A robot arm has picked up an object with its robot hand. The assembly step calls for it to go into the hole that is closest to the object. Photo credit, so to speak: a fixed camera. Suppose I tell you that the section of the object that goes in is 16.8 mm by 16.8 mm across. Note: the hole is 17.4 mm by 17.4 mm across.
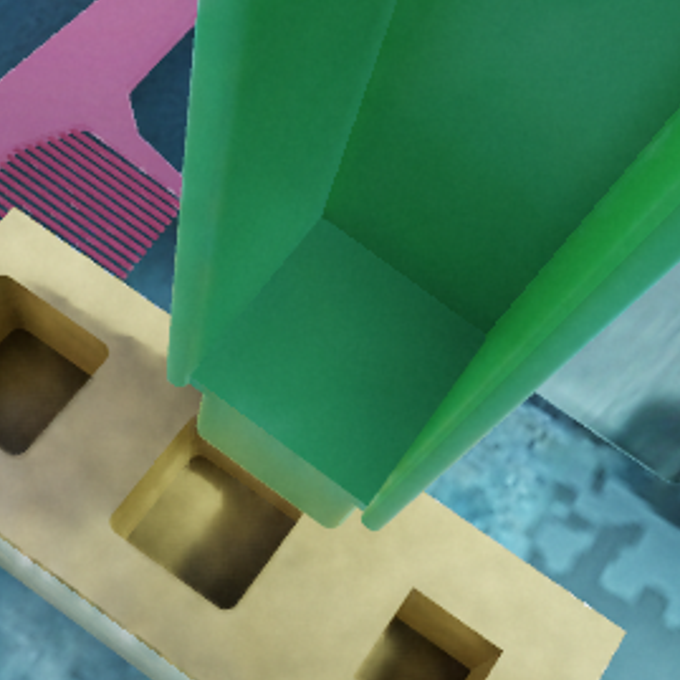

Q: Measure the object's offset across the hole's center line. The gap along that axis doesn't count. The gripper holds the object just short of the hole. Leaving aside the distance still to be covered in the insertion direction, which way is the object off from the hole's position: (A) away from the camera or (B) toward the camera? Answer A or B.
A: A
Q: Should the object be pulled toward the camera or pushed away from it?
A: pulled
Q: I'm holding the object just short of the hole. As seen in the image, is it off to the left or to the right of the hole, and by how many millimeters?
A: To the right, 8.3 mm
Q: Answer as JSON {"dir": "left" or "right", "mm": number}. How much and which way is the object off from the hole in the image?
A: {"dir": "right", "mm": 8.3}
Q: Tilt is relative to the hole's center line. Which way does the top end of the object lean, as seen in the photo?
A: Right
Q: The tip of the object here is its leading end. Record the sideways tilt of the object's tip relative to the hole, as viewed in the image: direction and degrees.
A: Left, 3°
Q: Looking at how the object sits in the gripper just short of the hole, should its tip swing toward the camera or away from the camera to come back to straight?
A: Its tip should swing 4° toward the camera.
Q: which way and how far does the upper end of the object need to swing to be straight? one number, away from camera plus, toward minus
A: +4°
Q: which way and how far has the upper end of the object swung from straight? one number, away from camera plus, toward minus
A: -4°
